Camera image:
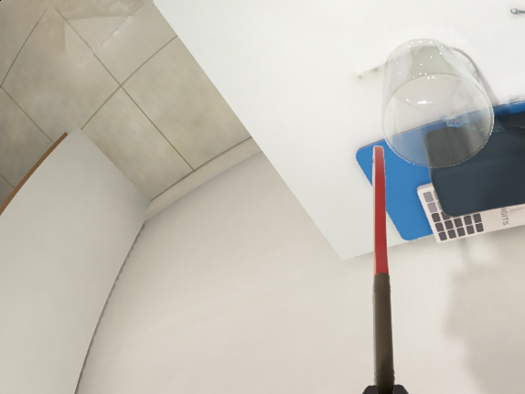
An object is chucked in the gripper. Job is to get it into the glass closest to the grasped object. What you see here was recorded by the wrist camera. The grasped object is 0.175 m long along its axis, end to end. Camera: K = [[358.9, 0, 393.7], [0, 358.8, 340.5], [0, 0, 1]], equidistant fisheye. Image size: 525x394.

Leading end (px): [378, 147]
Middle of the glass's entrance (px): [438, 123]
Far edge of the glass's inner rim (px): [441, 166]
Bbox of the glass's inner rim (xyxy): [384, 75, 491, 165]
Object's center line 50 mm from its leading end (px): [379, 203]
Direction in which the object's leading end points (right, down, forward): [-0.04, -0.89, 0.45]
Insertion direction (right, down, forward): [-0.03, -0.87, 0.49]
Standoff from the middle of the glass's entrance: 64.7 mm
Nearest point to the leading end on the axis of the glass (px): [450, 170]
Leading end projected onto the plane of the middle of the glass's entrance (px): [378, 104]
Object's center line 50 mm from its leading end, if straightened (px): [377, 200]
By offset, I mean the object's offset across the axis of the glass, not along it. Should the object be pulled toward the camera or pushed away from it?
pushed
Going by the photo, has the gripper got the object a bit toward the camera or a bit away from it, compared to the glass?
A bit toward the camera, 22.0 mm.
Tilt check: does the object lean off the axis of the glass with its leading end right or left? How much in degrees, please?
0°
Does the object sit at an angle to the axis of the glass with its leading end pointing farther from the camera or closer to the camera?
Closer
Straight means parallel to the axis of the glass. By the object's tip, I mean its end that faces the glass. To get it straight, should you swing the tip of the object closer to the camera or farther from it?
farther
